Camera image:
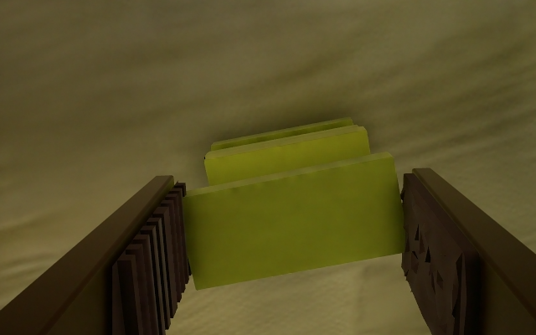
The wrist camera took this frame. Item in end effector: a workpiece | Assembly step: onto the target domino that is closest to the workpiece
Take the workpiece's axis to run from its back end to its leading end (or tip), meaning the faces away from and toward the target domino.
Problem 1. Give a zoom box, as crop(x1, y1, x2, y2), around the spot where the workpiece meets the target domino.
crop(130, 25, 440, 335)
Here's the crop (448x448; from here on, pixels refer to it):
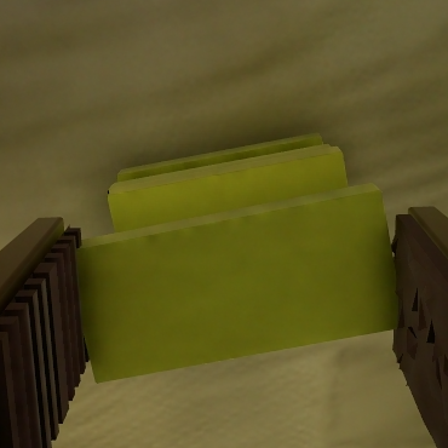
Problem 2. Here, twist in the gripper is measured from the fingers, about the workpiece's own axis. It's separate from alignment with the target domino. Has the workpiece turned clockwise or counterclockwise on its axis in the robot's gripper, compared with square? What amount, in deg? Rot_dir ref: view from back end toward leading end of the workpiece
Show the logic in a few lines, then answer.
Across its leading end, its midline runs from (88, 304) to (384, 247)
Square in the fingers, that would run from (85, 280) to (386, 272)
So it's rolled about 10° counterclockwise
Answer: Counterclockwise, 10 degrees
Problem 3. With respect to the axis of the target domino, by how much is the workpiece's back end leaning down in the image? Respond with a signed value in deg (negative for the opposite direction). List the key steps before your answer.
Leading end at (234, 276)
10 mm back along its center line: (233, 295)
If it were straight, that would be at (234, 298)
The difference has a component of 2.8 px up in the image
At about 6.9 px/mm, that's 2.8 / 6.9 = 0.4 mm
Its back end leans asin(0.4 / 10) = 2° that way, so its leading end points down in the image
Answer: -2
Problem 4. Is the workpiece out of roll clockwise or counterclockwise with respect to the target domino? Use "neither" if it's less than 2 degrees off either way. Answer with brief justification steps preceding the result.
Across its leading end, its midline runs from (88, 304) to (384, 247)
Matched to the target domino, that would run from (88, 302) to (385, 249)
So it's rolled about 1° counterclockwise
Answer: neither
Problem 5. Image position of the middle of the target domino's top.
(233, 224)
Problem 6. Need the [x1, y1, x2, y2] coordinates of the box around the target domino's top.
[105, 149, 360, 295]
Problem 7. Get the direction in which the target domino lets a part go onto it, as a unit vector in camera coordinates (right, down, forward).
[0.04, -0.22, 0.97]
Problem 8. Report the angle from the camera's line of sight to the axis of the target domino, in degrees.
14 degrees
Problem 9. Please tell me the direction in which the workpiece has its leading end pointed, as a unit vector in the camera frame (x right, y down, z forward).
[0.05, -0.18, 0.98]
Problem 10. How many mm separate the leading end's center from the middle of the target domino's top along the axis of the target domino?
Hard to tell from nearly end-on: roughly 29 to 45 mm. A look from the side would help.
